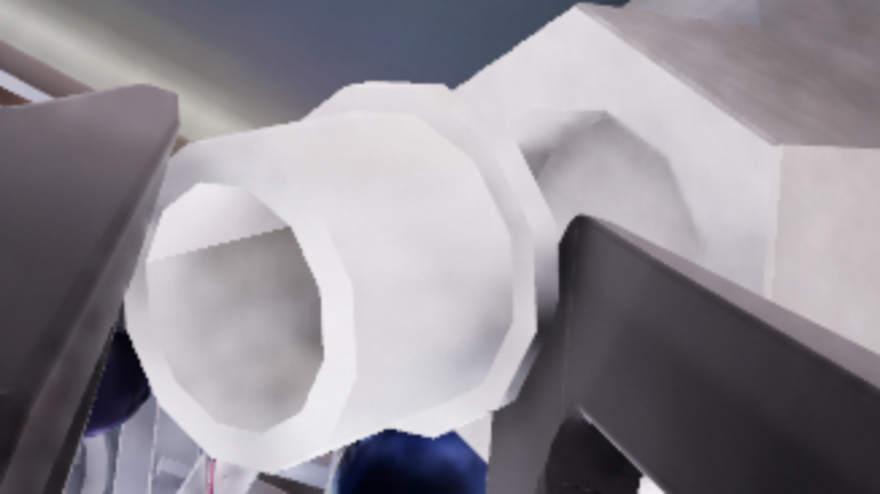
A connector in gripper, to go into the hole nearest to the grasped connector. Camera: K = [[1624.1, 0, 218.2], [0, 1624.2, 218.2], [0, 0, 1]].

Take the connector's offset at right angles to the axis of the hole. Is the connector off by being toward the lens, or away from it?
Toward the lens, 3 mm.
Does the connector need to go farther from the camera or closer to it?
Farther from the camera, by 3 mm.
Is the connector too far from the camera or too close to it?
Too close to the camera, by 3 mm.
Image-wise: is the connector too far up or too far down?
Too far up
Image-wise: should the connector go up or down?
Down
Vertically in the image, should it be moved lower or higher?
Lower
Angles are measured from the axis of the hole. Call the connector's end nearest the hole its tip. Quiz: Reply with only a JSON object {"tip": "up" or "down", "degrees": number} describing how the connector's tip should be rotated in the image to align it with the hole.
{"tip": "down", "degrees": 10}
